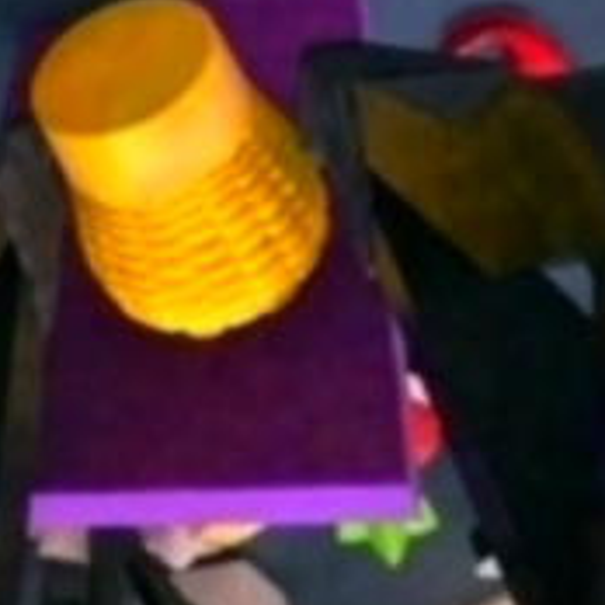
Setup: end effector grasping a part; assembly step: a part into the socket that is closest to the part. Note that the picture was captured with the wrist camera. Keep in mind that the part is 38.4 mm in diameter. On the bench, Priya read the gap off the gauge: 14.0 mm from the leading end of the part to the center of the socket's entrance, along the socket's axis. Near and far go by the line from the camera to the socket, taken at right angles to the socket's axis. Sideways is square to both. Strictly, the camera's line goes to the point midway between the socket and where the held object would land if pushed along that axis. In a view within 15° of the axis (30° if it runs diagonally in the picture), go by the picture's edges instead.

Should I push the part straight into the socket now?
Not yet. Shift the part 1.06 cm away from the viewer. Then push it straight in.
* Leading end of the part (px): (212, 232)
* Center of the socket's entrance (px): (213, 235)
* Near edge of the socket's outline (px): (261, 322)
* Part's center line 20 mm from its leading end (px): (170, 154)
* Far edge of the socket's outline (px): (174, 163)
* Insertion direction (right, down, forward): [0.36, 0.62, 0.69]
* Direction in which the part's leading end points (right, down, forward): [0.36, 0.64, 0.68]
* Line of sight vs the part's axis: 40°
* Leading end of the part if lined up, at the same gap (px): (188, 190)
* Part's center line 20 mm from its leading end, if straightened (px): (171, 156)
